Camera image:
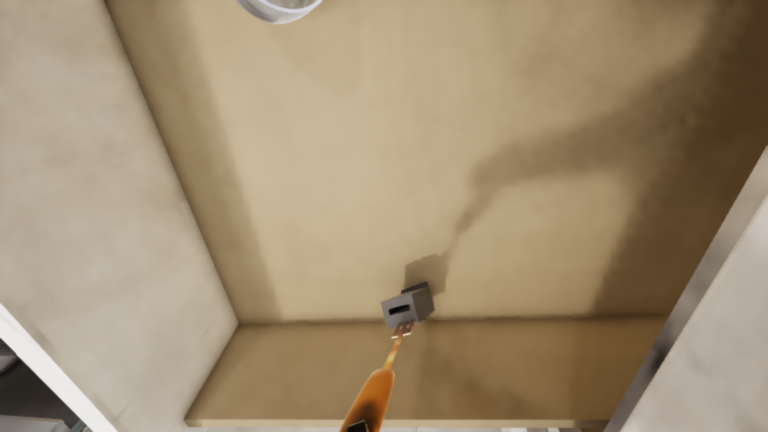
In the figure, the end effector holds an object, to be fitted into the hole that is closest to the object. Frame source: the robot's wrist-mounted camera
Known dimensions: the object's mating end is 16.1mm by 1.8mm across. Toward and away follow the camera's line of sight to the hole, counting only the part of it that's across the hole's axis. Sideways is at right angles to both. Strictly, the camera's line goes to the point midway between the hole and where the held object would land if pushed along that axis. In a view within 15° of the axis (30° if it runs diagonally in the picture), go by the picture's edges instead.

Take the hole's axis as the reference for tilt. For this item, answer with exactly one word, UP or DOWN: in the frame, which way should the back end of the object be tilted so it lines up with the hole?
UP
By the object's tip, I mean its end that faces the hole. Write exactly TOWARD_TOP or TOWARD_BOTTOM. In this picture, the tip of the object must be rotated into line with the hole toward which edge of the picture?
TOWARD_BOTTOM
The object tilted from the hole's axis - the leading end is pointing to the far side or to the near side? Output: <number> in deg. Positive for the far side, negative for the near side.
1
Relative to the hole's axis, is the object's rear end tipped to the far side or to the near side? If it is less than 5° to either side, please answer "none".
none
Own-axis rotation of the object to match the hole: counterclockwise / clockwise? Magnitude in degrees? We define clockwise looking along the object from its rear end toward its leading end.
0°
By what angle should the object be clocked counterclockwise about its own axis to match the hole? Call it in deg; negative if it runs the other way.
0
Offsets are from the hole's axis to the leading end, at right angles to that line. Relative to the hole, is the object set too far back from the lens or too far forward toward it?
Too far forward toward the lens, 2 mm.
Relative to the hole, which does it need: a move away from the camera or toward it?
away
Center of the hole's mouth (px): (399, 309)
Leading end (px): (407, 321)
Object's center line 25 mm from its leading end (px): (401, 335)
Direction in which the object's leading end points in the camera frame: [0.26, -0.08, 0.96]
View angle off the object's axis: 26°
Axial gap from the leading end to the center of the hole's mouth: 1 mm
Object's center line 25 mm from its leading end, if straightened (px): (396, 328)
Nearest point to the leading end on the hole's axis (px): (398, 309)
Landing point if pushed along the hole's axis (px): (407, 321)
